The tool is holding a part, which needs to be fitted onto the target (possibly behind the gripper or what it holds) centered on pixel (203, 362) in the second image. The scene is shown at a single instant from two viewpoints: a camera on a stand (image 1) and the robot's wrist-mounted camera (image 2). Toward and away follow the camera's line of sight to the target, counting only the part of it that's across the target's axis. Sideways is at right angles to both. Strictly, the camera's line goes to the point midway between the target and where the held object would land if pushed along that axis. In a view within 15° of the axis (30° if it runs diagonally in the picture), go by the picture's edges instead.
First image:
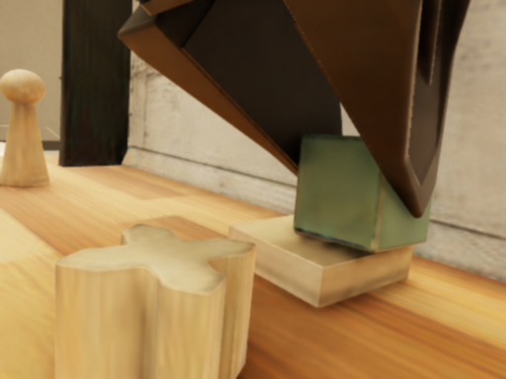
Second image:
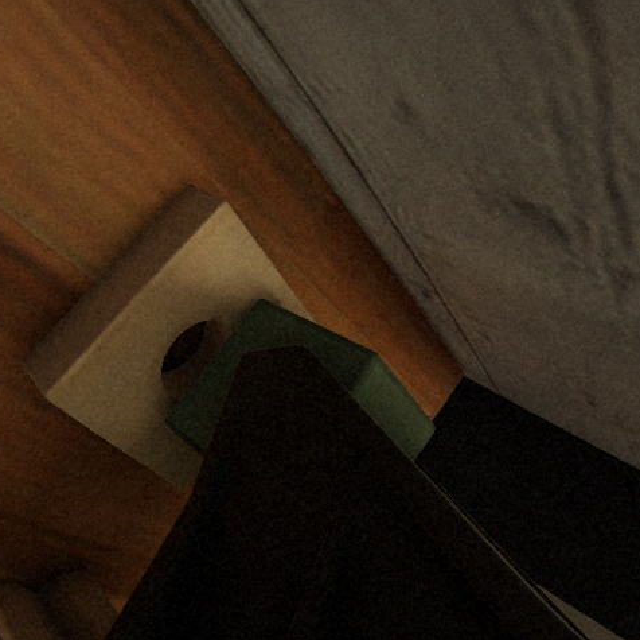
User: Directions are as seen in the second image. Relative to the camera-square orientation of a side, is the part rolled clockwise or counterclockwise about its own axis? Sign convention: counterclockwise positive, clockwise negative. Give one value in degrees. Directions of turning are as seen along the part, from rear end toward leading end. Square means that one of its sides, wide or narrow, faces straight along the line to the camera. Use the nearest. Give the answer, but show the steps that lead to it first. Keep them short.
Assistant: Across its leading end, its midline runs from (206, 453) to (297, 335)
Square to the camera, that would run from (209, 455) to (294, 332)
So it's rolled about 5° clockwise
So: -5

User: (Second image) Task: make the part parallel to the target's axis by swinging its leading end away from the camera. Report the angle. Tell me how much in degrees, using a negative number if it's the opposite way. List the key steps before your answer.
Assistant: Leading end at (252, 394)
10 mm back along its center line: (285, 416)
If it were straight, that would be at (285, 420)
The difference has a component of 2.3 px closer to the camera
At about 3.2 px/mm, that's 2.3 / 3.2 = 0.7 mm
Its rear end leans asin(0.7 / 10) = 4° that way, so its leading end points farther from the camera
So: -4

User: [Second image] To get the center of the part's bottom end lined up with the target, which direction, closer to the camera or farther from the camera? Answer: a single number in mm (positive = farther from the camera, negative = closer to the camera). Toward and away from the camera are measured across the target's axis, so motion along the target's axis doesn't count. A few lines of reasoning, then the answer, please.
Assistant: The second image: leading end at (252, 394), target at (203, 362)
The first image: leading end at (358, 237), target at (320, 233)
Let g be the gap along the axis, d the offset away from the second image's camera, and s the offset downward in the second image
s ≈ -1.2 mm
In the second image it looks 11.2 mm out along the axis: 0.71 g + 0.7 d + 0.01 s = 11.2
In the first image it looks 0.4 mm out along the axis: 0.96 g - 0.17 d - 0.22 s = 0.4
Solving: g = 2.5 mm, d = 13.5 mm
So: -13.5

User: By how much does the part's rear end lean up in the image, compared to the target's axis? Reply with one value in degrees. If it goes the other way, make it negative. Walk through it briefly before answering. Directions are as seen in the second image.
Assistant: Leading end at (252, 394)
10 mm back along its center line: (285, 416)
If it were straight, that would be at (285, 420)
The difference has a component of 3.2 px up in the image
At about 5.46 px/mm, that's 3.2 / 5.46 = 0.6 mm
Its rear end leans asin(0.6 / 10) = 3° that way, so its leading end points down in the image
So: 3

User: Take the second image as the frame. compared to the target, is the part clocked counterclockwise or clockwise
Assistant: counterclockwise

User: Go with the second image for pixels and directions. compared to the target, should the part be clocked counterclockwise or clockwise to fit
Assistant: clockwise
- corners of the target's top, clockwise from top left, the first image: (228, 223), (316, 211), (415, 243), (326, 267)
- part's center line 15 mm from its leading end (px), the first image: (364, 188)
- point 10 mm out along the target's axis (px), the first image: (324, 203)
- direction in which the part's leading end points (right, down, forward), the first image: [-0.08, 0.99, 0.10]
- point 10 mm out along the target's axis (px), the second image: (235, 389)
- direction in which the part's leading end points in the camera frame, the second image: [-0.61, -0.20, 0.76]
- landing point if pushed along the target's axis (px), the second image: (244, 388)
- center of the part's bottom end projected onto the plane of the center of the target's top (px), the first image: (357, 244)

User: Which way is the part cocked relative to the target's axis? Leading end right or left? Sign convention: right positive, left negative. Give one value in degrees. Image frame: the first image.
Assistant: 1

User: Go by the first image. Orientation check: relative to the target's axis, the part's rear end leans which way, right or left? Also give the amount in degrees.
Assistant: 1 degree left

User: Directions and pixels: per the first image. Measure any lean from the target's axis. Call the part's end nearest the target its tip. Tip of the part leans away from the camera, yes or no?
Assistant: No

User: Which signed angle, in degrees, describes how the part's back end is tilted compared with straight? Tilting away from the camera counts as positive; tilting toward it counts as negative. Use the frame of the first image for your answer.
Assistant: +5°
